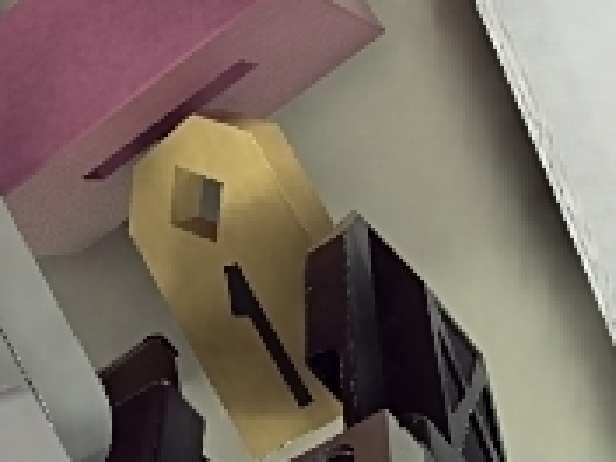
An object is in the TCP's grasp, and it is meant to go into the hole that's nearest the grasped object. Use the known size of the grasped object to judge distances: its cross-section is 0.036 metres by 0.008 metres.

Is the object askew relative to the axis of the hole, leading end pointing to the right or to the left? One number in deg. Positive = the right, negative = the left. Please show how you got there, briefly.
Leading end at (176, 136)
50 mm back along its center line: (313, 385)
If it were straight, that would be at (326, 377)
The difference has a component of 14.5 px to the left
At about 5.85 px/mm, that's 14.5 / 5.85 = 2.5 mm
Its back end leans asin(2.5 / 50) = 3° that way, so its leading end points to the right
Answer: 3

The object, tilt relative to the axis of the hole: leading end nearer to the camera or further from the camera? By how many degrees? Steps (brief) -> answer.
If it were straight, the object would be seen about 75° from end-on
It's seen about 75° from end-on
Its back end leans 75 - 75 = 0°
Answer: 0°

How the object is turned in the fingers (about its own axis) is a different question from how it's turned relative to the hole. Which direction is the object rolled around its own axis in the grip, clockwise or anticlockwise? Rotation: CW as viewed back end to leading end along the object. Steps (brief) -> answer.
Across its leading end, its midline runs from (143, 165) to (212, 105)
Square in the fingers, that would run from (131, 166) to (223, 105)
So it's rolled about 21° anticlockwise
Answer: anticlockwise

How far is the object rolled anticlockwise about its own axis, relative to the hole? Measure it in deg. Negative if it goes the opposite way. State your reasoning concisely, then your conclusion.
Across its leading end, its midline runs from (143, 165) to (212, 105)
Matched to the hole, that would run from (131, 166) to (223, 105)
So it's rolled about 21° anticlockwise
Answer: 21
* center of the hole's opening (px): (168, 122)
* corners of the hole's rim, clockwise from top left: (78, 179), (240, 59), (259, 65), (103, 180)
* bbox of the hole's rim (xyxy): [78, 59, 259, 180]
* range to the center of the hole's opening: 20.2 cm
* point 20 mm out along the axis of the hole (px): (225, 217)
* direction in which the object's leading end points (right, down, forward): [-0.49, -0.84, 0.25]
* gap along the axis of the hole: 2.9 mm
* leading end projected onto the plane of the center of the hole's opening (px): (168, 123)
